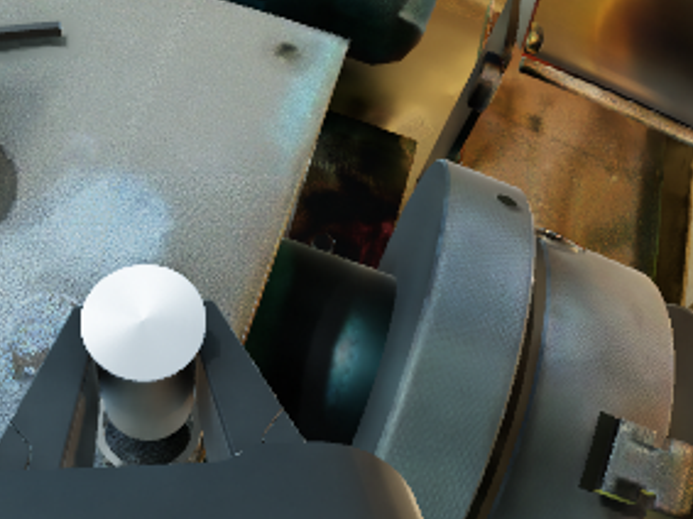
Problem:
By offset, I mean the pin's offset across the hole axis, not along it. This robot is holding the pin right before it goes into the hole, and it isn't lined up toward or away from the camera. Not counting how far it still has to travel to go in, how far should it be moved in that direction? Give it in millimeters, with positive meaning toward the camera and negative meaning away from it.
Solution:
+5.1 mm
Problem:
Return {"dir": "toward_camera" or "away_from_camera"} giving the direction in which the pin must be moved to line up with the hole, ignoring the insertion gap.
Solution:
{"dir": "toward_camera"}
